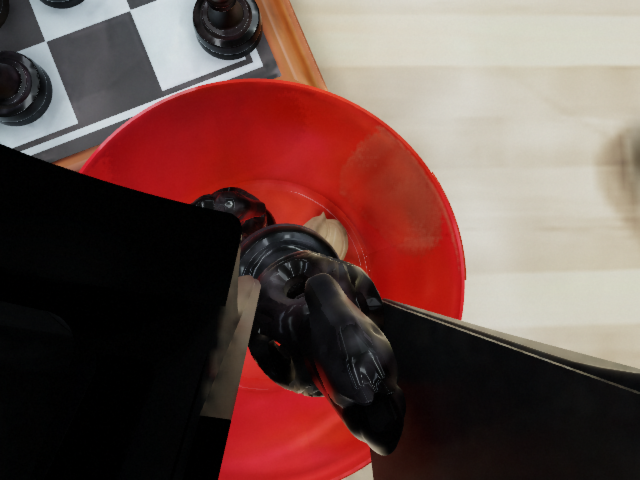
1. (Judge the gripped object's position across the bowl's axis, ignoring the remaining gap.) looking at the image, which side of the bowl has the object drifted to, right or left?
right
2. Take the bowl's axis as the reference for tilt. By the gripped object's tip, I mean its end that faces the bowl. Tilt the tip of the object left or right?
Right
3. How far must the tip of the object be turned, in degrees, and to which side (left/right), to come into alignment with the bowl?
6 degrees, right
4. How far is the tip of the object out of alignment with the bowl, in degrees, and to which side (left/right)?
6 degrees, left
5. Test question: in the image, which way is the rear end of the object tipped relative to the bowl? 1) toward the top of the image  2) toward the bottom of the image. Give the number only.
2
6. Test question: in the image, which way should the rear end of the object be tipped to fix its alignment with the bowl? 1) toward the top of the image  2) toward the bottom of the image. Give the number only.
1
